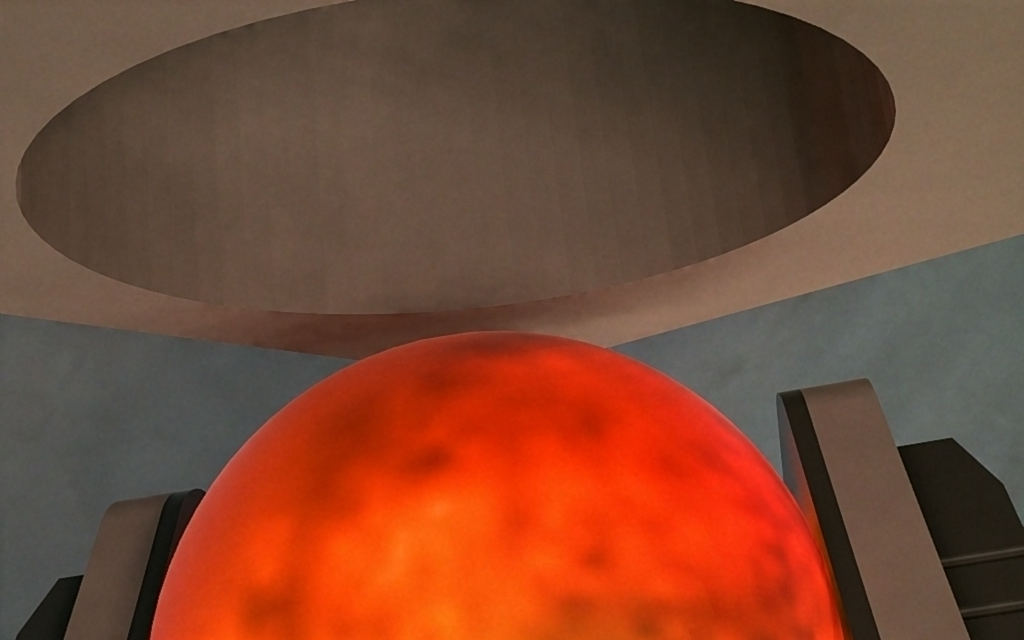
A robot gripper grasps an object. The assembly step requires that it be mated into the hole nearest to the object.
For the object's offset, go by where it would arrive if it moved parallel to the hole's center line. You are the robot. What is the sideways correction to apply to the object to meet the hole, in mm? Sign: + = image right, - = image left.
+2.0 mm
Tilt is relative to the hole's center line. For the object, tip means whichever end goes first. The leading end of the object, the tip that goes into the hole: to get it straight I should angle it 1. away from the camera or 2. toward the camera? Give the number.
1
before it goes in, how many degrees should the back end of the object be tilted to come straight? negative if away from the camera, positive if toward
+12.8°
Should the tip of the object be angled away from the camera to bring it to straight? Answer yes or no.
yes
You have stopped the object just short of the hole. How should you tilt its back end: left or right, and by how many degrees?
Left, 3.1°
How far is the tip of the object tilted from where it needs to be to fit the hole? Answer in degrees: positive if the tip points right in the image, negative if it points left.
-3.1°
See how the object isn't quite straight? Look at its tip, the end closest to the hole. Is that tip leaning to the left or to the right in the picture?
Left
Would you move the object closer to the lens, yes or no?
Yes
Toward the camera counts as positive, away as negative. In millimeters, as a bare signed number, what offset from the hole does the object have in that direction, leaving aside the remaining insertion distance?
-13.9
